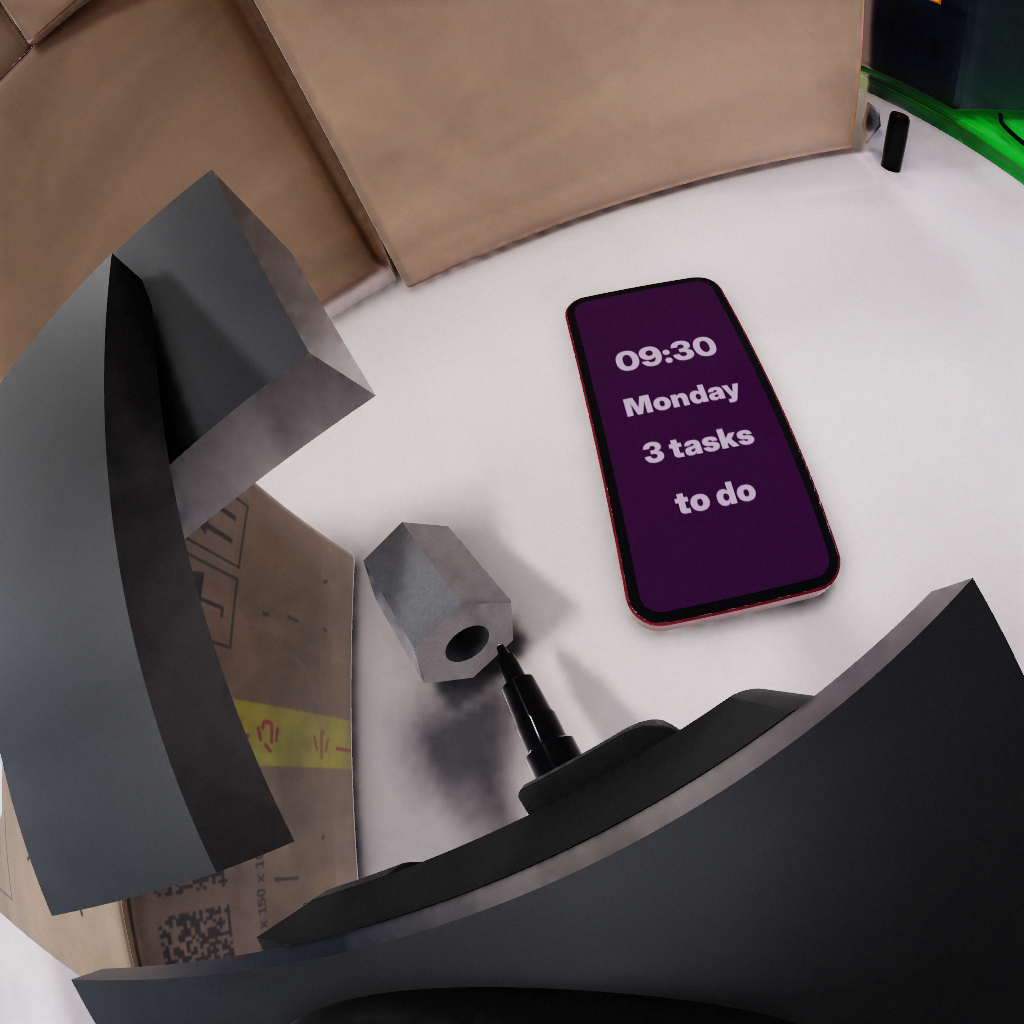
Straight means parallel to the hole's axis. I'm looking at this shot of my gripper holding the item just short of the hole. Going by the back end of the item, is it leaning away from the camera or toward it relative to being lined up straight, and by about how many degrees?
Away from the camera, 2.2°

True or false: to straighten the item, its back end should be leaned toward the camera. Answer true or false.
true

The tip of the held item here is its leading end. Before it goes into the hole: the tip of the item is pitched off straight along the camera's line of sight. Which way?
Toward the lens

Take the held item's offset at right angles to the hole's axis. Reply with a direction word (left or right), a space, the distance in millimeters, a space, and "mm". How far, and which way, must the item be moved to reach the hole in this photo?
left 8 mm

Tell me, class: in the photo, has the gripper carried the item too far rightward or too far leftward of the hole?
It has carried it too far rightward.

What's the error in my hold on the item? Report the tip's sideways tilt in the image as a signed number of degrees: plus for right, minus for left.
10.8°

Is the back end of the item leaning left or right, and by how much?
Left, 10.8°

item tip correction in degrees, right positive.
-10.8

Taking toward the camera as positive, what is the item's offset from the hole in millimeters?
-6 mm

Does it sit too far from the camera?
Yes.
